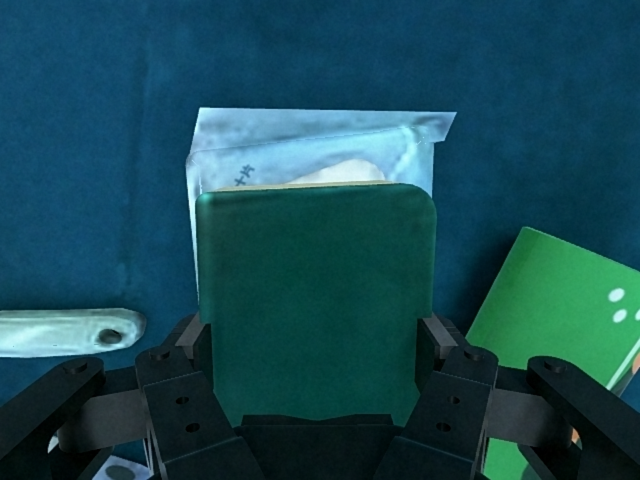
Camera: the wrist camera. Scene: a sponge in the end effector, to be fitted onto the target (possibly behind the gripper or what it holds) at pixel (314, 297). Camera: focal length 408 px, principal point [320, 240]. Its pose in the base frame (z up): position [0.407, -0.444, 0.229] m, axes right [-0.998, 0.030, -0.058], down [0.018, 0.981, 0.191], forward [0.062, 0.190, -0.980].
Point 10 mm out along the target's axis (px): [312, 304]
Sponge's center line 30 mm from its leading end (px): [315, 343]
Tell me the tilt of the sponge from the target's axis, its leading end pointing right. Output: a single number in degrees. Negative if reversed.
-7
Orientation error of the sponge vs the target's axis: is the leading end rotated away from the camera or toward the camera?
Away
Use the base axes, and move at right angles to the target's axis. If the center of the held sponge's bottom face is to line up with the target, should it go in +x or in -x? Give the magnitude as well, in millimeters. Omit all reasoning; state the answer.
+x, 0.2 mm
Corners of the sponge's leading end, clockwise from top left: [213, 180], [406, 180], [396, 426], [224, 433]
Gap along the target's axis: 18.2 mm
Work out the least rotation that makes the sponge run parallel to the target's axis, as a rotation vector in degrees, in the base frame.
[-1, 7, 0]
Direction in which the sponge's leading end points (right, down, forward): [-0.07, -0.17, 0.98]
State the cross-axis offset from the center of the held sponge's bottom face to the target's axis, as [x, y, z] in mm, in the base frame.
[0.2, -0.4, 0.0]
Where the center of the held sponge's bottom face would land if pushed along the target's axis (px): [314, 297]
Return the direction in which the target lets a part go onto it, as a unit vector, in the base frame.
[0.00, 0.00, -1.00]
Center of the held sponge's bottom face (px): [311, 312]
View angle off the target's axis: 19°
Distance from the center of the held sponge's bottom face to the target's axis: 0.4 mm
